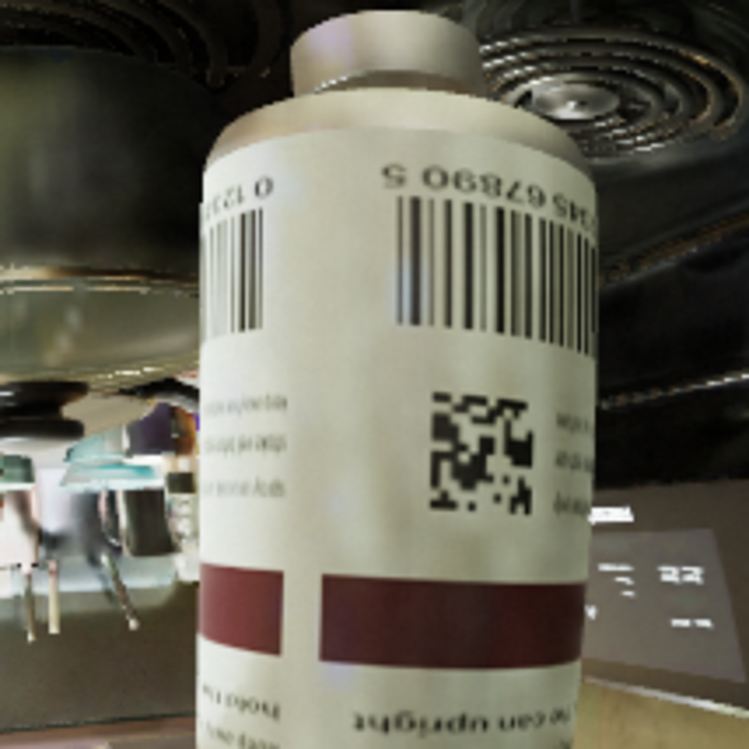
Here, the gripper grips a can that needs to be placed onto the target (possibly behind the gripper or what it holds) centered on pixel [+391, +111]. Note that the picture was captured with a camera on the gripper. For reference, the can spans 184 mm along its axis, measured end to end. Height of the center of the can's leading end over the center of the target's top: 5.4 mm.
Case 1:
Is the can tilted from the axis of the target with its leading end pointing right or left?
Right
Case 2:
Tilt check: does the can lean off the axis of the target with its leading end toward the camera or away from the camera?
Toward
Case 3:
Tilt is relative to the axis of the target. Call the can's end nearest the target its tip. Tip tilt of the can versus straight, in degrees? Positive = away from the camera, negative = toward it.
-3°
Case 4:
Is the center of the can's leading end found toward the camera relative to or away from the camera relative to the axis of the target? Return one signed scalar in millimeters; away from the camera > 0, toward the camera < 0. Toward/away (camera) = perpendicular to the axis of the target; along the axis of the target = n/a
1.8
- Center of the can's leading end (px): (399, 150)
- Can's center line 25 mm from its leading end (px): (399, 321)
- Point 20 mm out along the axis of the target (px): (404, 243)
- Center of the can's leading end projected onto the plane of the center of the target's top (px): (395, 116)
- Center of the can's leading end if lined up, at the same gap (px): (395, 146)
